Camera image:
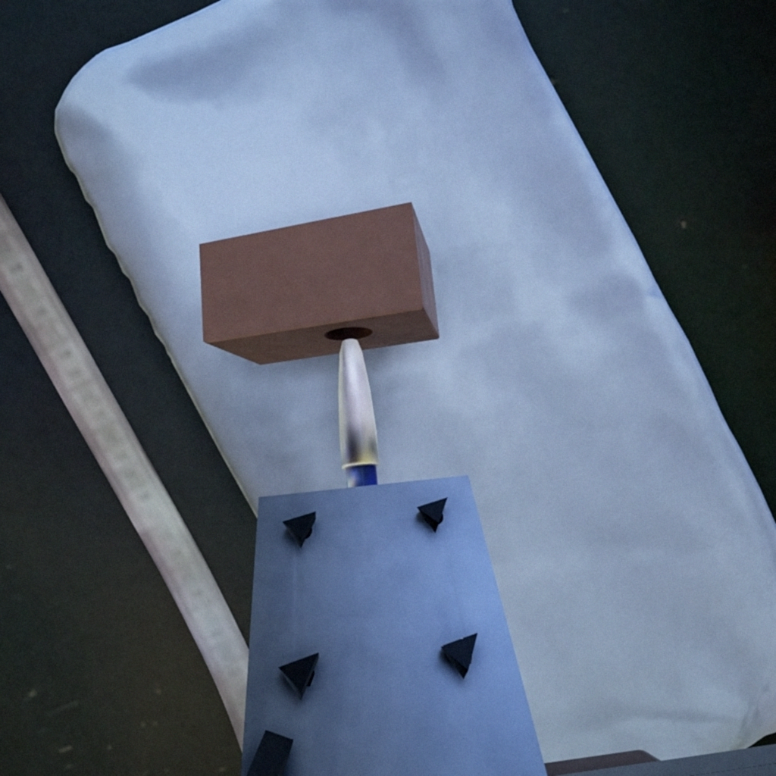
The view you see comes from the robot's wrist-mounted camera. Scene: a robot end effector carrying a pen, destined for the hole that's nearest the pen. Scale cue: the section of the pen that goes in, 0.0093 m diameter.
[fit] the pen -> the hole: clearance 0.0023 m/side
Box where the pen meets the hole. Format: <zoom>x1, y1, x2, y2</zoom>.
<zoom>280, 280, 460, 460</zoom>
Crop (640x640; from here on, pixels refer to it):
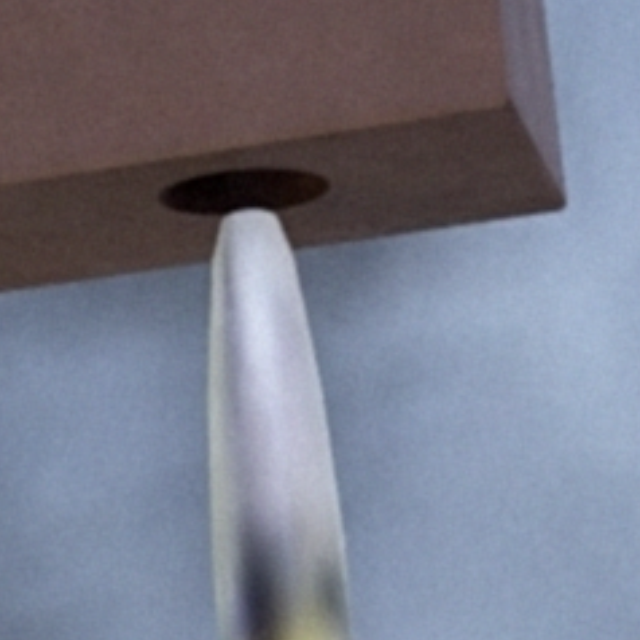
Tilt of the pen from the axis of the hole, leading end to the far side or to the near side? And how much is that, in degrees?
far side, 8°
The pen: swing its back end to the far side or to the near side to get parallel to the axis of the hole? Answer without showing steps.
far side
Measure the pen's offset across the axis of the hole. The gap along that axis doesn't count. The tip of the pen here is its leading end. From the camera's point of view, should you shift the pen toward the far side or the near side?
The far side
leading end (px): (248, 215)
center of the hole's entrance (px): (244, 193)
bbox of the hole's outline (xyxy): [157, 168, 329, 215]
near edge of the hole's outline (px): (242, 168)
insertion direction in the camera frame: [-0.10, -0.98, 0.16]
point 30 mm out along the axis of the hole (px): (276, 563)
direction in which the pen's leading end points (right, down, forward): [-0.10, -0.95, 0.29]
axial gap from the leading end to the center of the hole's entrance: 2.3 mm
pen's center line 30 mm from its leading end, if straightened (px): (281, 591)
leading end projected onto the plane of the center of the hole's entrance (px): (246, 187)
